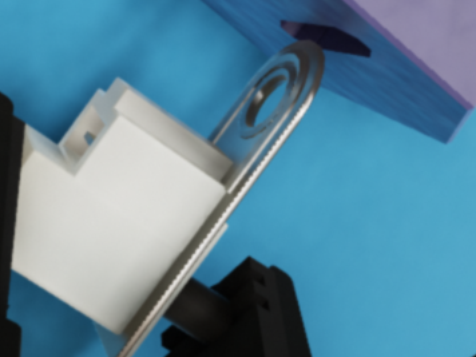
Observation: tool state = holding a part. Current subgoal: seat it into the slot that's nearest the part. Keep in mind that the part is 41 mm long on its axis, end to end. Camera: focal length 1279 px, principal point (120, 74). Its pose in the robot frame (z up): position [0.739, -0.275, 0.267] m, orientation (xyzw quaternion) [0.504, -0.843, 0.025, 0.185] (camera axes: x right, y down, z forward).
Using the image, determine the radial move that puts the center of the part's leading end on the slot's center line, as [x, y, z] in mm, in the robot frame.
[0.8, 0.4, 2.5]

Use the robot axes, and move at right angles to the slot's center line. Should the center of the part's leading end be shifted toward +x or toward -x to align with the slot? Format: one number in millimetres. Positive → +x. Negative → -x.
0.8
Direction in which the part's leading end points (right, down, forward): [0.59, -0.81, -0.07]
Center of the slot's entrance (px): (322, 37)
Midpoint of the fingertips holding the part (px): (104, 232)
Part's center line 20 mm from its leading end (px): (209, 187)
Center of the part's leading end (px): (315, 43)

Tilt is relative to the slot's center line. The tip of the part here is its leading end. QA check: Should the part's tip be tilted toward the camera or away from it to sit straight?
The tip should be tilted 9° away from the camera.

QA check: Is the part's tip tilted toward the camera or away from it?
The tip is tilted 9° toward the camera.
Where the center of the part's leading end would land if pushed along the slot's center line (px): (317, 40)

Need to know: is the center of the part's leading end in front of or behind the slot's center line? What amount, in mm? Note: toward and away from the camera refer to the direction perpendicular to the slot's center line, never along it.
2.6 mm behind

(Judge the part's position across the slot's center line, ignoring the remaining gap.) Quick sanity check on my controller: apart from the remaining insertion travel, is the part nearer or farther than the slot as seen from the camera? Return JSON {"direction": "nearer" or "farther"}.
{"direction": "farther"}

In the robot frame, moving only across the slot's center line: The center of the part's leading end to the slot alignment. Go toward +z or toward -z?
+z
